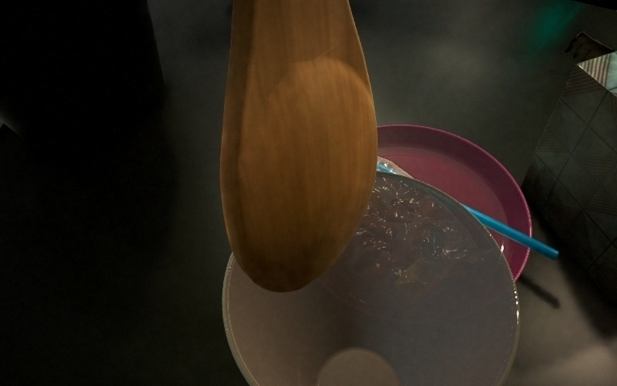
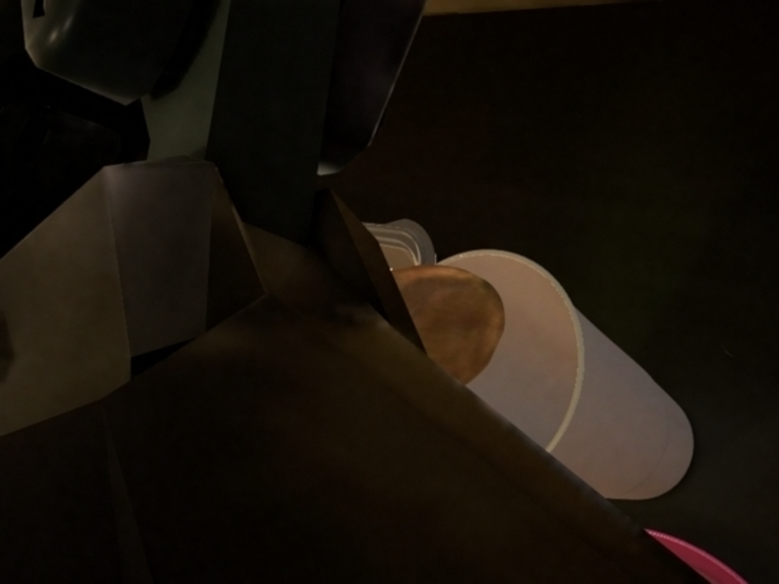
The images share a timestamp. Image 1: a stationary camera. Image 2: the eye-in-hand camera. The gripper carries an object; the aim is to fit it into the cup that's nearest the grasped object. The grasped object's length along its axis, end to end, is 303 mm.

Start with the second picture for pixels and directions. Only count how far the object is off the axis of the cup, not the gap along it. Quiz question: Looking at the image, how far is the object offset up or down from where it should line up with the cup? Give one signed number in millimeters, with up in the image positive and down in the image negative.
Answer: +12.2 mm
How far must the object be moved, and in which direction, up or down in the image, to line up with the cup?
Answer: 12.2 mm down
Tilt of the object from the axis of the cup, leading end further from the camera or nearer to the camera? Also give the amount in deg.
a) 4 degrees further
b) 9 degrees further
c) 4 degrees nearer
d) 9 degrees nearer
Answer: b
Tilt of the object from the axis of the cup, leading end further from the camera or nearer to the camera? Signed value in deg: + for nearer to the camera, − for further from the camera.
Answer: -9
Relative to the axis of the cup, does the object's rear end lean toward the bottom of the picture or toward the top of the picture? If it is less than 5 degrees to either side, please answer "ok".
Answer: Down
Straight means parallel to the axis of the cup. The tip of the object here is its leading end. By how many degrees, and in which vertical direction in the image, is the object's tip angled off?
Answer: 8° up
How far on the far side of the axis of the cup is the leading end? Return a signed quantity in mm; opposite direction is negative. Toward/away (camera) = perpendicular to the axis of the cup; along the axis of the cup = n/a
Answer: -12.3
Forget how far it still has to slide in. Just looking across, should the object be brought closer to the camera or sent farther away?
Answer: farther away
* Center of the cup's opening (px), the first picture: (364, 282)
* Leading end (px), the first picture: (311, 274)
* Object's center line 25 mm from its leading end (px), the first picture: (304, 220)
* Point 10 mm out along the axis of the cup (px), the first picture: (365, 268)
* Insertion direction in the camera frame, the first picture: [0.08, 0.59, 0.80]
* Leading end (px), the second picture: (491, 344)
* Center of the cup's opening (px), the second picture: (465, 367)
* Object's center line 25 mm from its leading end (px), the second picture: (459, 339)
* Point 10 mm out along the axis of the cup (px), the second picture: (450, 361)
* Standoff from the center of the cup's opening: 8.0 mm
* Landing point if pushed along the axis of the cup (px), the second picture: (502, 349)
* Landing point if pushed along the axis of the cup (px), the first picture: (313, 285)
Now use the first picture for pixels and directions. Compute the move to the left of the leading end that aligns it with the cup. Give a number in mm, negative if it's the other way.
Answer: -17.3
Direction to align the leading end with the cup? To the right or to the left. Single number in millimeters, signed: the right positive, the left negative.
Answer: 17.3
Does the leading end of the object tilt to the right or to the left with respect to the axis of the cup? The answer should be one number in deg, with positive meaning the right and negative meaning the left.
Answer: 1
